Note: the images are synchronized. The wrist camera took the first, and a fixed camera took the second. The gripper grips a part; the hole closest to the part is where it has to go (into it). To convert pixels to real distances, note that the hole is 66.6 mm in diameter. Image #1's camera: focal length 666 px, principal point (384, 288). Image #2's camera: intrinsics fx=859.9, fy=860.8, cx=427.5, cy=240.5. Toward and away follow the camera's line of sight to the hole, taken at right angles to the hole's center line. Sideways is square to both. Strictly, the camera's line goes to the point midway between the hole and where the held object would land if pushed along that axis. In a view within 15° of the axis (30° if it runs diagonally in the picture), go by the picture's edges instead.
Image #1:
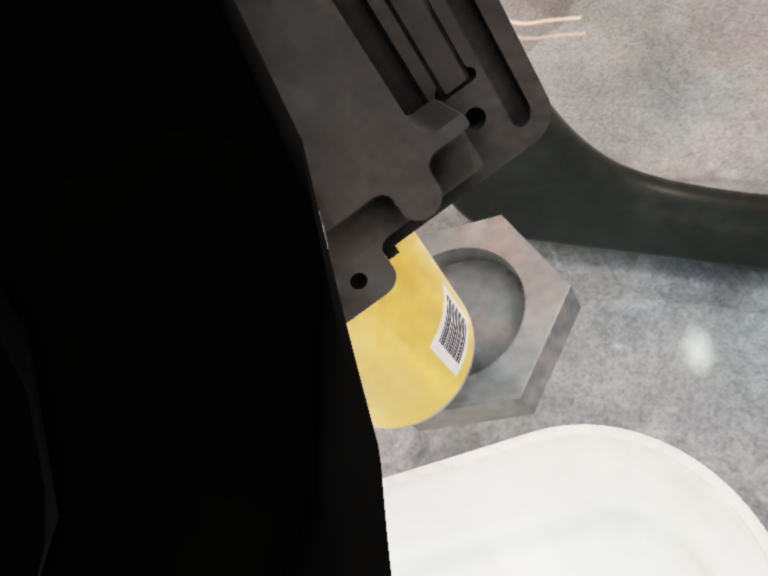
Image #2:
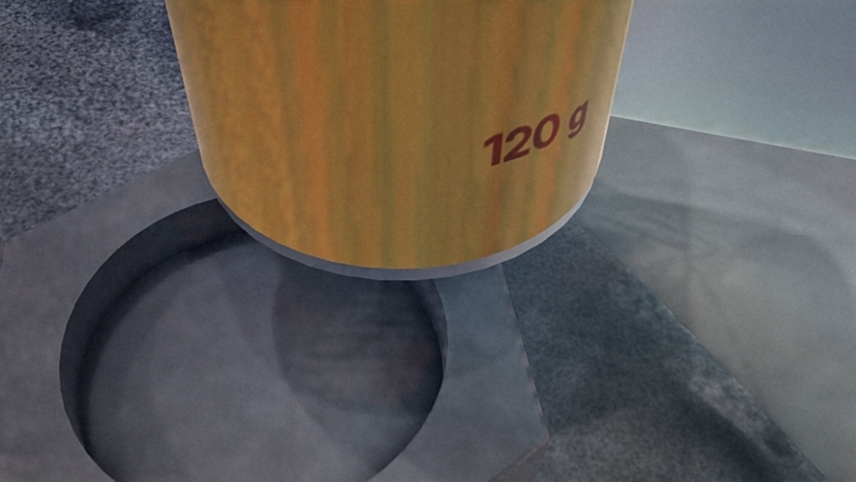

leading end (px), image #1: (397, 350)
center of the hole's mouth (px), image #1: (452, 310)
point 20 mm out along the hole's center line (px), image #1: (436, 290)
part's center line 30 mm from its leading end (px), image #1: (368, 322)
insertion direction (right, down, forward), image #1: [0.44, 0.46, 0.77]
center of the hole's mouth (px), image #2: (258, 333)
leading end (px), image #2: (402, 133)
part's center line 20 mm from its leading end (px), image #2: (401, 29)
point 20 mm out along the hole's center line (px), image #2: (247, 265)
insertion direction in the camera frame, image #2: [-0.06, 0.62, 0.78]
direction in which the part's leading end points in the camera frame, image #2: [-0.01, 0.69, 0.72]
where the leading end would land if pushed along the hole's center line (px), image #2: (397, 240)
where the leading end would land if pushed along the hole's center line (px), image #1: (424, 375)

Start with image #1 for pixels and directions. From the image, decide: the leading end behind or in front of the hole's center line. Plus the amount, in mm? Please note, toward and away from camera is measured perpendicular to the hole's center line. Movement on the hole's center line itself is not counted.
in front, 14.7 mm

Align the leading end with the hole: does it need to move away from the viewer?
yes

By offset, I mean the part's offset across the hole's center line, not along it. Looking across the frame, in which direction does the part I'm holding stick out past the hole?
To the left.

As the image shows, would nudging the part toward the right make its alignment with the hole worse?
No

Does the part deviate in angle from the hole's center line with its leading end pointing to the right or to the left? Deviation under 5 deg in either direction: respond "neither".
neither

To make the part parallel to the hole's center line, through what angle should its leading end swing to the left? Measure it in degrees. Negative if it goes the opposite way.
-1

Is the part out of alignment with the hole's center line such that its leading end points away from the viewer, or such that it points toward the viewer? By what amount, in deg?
away, 6 deg

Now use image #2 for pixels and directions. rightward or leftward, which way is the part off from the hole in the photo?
rightward
